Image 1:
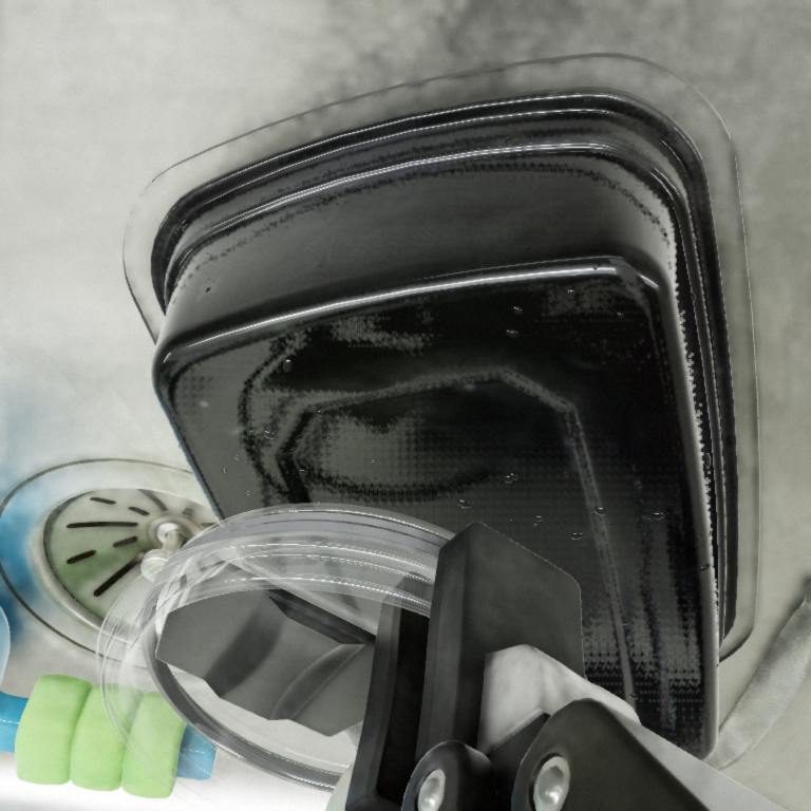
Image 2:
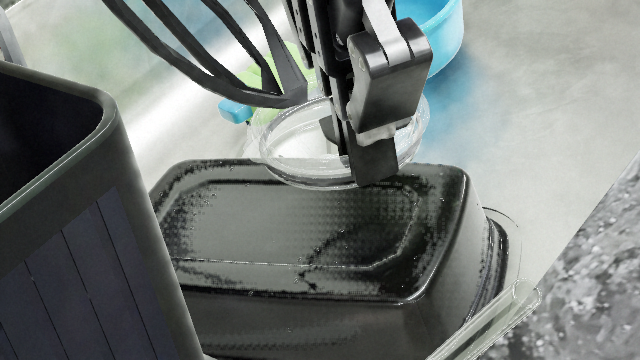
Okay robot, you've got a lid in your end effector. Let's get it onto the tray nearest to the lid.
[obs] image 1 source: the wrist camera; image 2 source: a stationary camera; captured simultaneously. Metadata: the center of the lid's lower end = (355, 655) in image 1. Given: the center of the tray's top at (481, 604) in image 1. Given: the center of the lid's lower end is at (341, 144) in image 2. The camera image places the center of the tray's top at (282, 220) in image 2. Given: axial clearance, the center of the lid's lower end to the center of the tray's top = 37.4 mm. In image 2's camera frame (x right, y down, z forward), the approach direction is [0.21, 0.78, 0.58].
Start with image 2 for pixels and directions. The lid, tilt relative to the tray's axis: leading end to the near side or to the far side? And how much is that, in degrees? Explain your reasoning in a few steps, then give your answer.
Leading end at (341, 144)
10 mm back along its center line: (338, 127)
If it were straight, that would be at (337, 127)
The difference has a component of 0.3 px to the far side
At about 1.12 px/mm, that's 0.3 / 1.12 = 0.3 mm
Its back end leans asin(0.3 / 10) = 2° that way, so its leading end points to the near side
Answer: Near side, 2°
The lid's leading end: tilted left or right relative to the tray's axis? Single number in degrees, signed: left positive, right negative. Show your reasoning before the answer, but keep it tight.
Leading end at (341, 144)
10 mm back along its center line: (338, 127)
If it were straight, that would be at (337, 127)
The difference has a component of 1.3 px right
At about 2.03 px/mm, that's 1.3 / 2.03 = 0.6 mm
Its back end leans asin(0.6 / 10) = 3° that way, so its leading end points left
Answer: +3
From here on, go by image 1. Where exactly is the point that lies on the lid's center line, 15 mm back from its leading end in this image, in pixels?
(340, 724)
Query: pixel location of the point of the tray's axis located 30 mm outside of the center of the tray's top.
(482, 713)
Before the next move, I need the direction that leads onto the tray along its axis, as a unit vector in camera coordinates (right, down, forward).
[0.07, -0.61, 0.79]
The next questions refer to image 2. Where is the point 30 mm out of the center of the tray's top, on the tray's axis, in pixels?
(269, 175)
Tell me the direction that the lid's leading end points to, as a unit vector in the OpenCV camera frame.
[0.15, 0.82, 0.56]
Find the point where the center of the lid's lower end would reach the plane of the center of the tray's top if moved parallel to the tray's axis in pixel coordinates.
(356, 202)
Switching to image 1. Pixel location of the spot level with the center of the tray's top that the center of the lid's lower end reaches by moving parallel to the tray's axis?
(375, 517)
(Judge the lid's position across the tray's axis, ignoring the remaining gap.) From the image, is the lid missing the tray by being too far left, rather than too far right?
Yes
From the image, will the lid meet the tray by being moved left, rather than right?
No
